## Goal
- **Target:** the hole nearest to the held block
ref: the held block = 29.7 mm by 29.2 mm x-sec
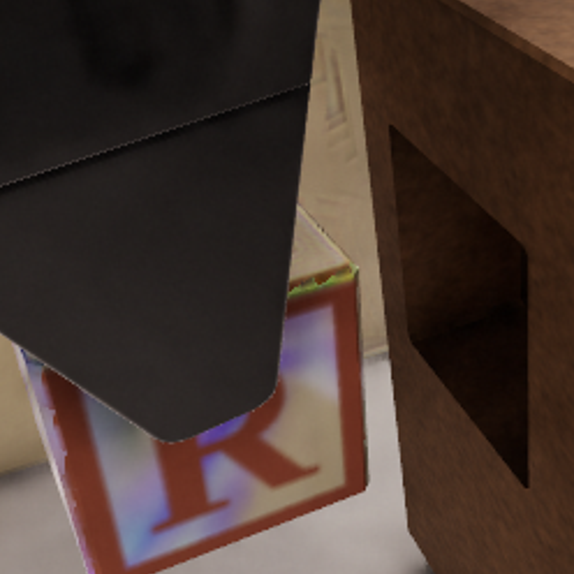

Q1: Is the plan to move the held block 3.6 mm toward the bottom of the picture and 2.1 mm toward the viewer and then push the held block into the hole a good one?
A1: Not yet. Tilt the held block's back end 5° away from the viewer, pivoting on its leading end. Then make that move, and slide it straight in.
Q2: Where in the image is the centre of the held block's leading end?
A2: (311, 315)
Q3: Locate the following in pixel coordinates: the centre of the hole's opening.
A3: (456, 302)
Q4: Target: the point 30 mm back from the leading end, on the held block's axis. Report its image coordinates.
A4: (32, 399)
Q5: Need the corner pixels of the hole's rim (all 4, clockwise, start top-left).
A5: (388, 121), (528, 248), (528, 493), (408, 339)
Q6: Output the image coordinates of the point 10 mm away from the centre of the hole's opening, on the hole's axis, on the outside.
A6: (377, 328)
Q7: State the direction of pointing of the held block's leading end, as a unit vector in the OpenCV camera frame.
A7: [0.87, -0.27, 0.41]
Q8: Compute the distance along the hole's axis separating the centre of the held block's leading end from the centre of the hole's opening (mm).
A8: 16.2 mm
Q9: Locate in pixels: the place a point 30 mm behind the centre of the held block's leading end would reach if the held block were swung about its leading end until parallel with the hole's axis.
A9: (34, 403)
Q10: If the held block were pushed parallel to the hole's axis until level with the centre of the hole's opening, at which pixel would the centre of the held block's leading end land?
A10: (441, 275)
